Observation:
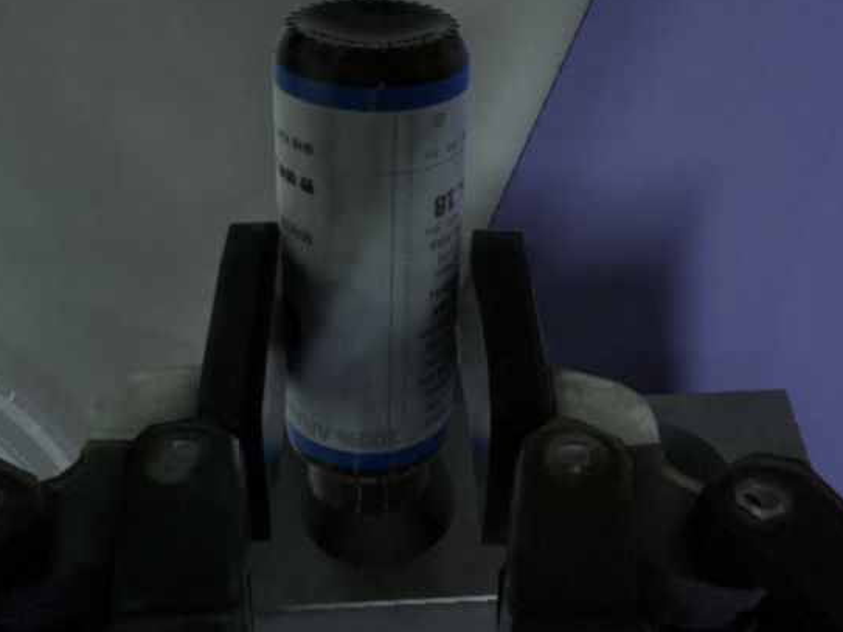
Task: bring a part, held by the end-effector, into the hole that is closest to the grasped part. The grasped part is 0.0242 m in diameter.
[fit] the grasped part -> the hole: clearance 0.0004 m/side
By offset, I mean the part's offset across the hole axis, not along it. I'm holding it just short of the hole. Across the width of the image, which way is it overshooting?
To the left.
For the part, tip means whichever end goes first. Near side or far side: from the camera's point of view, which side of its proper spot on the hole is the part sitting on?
Near side
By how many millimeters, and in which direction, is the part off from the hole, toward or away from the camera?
2.4 mm toward the camera
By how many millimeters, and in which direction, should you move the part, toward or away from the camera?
2.4 mm away from the camera
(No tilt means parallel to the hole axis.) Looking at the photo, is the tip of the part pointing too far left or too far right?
It's pointing too far left.
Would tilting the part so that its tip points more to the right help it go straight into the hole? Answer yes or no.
yes
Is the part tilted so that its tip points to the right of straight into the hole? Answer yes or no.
no
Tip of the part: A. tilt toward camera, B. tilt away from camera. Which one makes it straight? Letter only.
B
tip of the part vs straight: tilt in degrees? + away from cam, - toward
-14.5°
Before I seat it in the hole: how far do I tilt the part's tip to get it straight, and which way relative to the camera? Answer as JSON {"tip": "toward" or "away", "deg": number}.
{"tip": "away", "deg": 14.5}
